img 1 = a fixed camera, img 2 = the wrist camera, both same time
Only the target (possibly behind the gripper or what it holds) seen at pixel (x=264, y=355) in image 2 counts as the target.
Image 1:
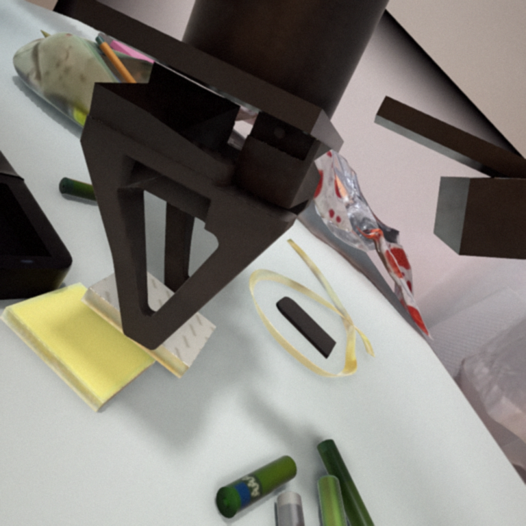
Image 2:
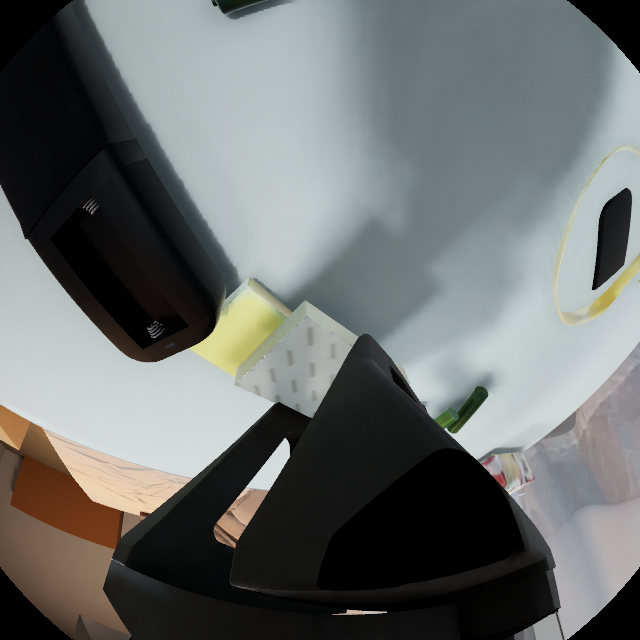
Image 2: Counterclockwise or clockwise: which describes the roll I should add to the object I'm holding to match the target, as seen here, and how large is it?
Clockwise, 7°.
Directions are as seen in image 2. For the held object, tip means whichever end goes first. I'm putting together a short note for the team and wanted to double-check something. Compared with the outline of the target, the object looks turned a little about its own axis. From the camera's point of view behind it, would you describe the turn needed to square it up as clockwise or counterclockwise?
Clockwise
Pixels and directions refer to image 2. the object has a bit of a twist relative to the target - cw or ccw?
ccw
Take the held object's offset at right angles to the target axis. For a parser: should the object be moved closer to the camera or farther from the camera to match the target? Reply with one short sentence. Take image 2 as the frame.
It should be moved farther from the camera.
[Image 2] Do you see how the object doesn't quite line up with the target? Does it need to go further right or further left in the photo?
It needs to go further left.
